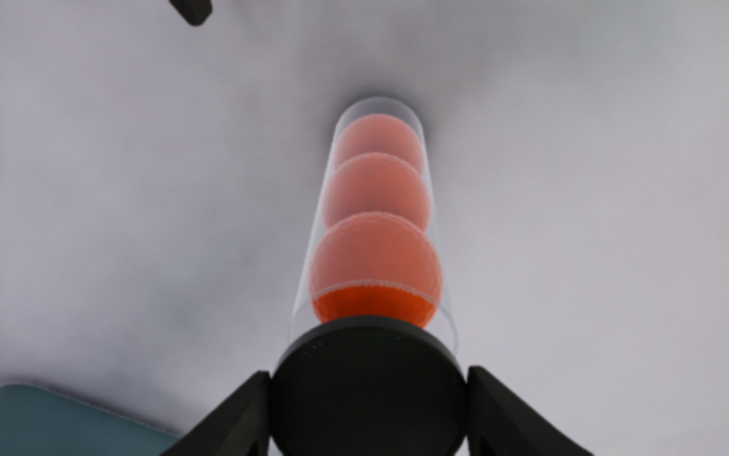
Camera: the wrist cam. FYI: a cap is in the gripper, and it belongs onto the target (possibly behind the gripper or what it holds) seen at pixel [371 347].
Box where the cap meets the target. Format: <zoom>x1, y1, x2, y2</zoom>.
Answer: <zoom>200, 166, 490, 456</zoom>
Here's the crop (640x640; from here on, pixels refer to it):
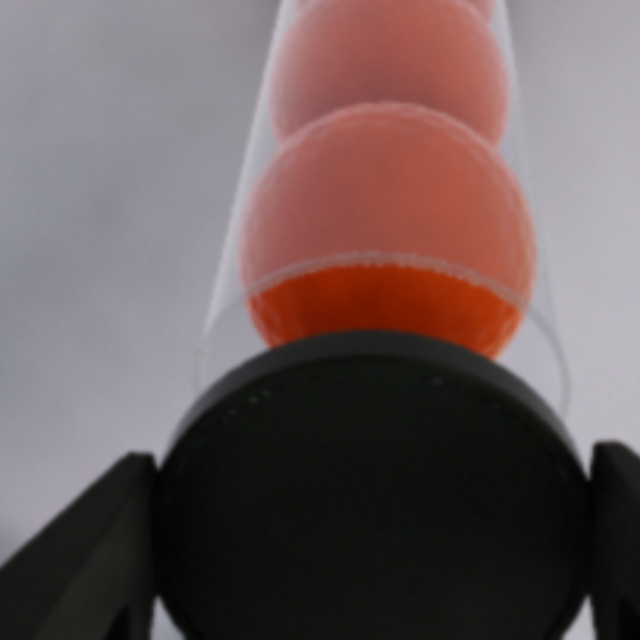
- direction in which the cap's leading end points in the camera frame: [0.02, -0.34, 0.94]

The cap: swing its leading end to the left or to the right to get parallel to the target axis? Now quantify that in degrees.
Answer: 0.8 degrees right

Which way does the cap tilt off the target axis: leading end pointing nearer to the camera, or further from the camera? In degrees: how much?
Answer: 15.1 degrees further
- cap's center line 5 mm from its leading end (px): (370, 553)
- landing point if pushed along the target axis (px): (376, 399)
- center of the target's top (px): (379, 401)
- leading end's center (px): (371, 519)
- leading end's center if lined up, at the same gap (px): (375, 522)
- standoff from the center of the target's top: 17 mm
